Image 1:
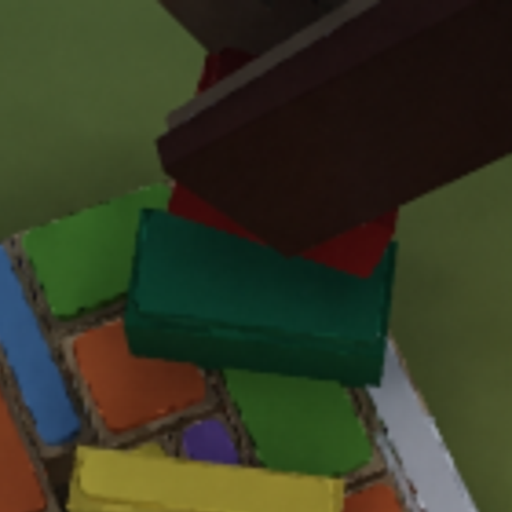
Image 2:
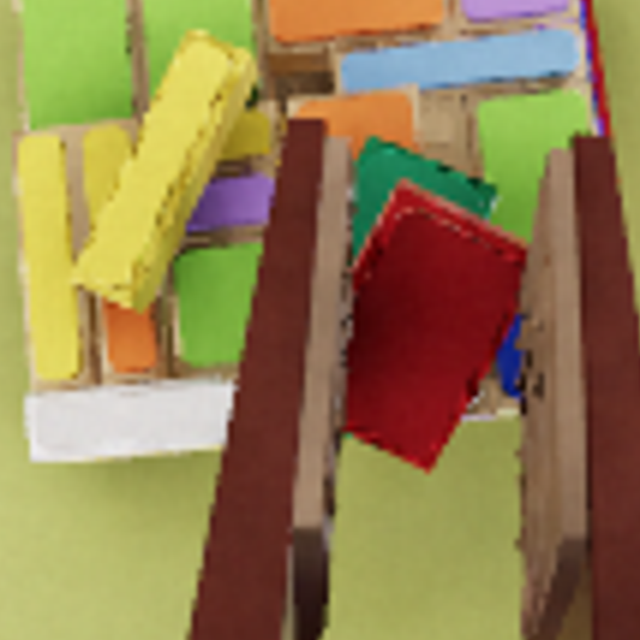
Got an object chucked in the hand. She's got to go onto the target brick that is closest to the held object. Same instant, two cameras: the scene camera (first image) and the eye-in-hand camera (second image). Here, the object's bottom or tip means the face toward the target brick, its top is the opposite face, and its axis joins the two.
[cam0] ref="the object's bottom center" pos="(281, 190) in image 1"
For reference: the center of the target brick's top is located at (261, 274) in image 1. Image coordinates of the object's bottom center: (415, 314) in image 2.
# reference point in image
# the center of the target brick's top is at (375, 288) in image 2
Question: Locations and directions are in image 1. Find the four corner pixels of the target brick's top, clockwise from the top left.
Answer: (146, 206), (390, 238), (378, 342), (130, 311)

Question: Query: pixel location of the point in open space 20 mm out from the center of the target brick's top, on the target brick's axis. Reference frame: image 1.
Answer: (258, 182)

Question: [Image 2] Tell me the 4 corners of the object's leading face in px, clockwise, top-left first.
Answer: (400, 176), (539, 247), (429, 448), (292, 379)

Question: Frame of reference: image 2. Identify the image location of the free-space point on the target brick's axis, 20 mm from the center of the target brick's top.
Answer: (368, 265)

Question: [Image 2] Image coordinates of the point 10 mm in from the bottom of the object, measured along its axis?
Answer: (415, 332)

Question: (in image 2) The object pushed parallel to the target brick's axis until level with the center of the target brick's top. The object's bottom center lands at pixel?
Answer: (416, 322)

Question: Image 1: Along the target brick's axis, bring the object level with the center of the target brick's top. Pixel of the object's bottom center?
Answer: (281, 234)

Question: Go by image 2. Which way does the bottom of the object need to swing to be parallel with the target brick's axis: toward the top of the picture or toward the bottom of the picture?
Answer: down

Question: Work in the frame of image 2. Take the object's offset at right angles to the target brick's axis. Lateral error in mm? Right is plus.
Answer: 4 mm

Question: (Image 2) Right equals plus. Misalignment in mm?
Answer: 4 mm

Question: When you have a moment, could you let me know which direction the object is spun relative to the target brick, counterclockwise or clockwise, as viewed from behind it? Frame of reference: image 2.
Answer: Clockwise

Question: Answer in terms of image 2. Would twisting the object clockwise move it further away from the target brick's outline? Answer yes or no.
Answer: Yes

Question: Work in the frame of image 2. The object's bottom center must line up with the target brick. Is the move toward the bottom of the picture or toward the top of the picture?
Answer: up

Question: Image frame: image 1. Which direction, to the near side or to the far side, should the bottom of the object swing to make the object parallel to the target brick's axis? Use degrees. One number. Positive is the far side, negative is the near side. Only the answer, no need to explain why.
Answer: 5

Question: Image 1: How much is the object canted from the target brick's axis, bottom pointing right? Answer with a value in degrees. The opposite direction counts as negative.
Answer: -15
